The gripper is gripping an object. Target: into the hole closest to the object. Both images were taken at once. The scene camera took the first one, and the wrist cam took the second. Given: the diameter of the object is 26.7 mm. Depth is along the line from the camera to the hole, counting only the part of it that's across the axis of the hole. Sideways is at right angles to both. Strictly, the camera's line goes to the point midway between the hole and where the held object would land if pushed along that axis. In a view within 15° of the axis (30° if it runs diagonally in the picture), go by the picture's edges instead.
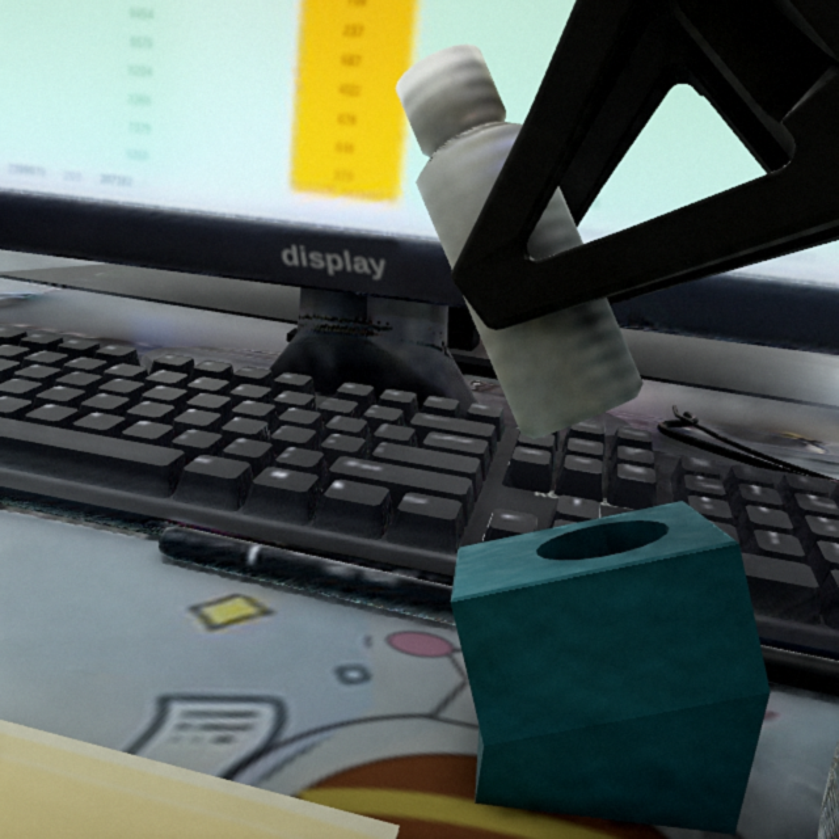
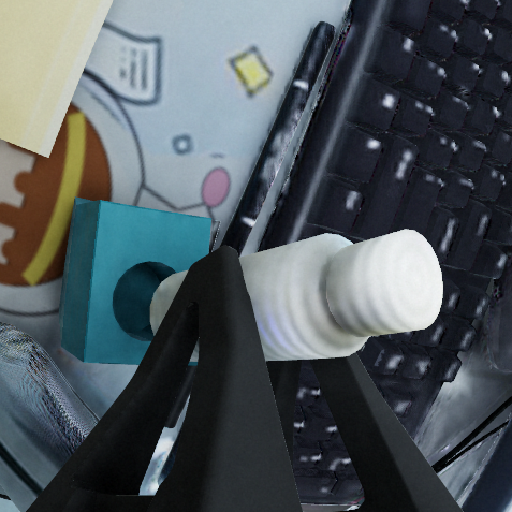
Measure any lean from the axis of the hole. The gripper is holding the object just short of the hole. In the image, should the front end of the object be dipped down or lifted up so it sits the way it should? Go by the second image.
up
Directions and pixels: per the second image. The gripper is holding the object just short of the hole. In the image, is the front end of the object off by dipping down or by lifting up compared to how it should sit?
down
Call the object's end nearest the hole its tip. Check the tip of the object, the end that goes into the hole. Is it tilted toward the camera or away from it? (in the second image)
Toward the camera
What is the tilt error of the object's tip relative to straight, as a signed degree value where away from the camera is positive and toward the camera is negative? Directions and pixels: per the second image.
-3°
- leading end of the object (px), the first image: [584, 417]
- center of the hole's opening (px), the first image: [601, 539]
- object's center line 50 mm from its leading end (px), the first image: [491, 197]
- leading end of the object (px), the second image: [186, 316]
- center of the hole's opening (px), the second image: [151, 301]
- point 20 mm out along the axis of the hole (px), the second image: [178, 307]
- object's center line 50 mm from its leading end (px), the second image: [308, 299]
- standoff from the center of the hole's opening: 25.7 mm
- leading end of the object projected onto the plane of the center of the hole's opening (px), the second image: [151, 307]
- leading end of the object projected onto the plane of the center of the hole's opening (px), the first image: [610, 537]
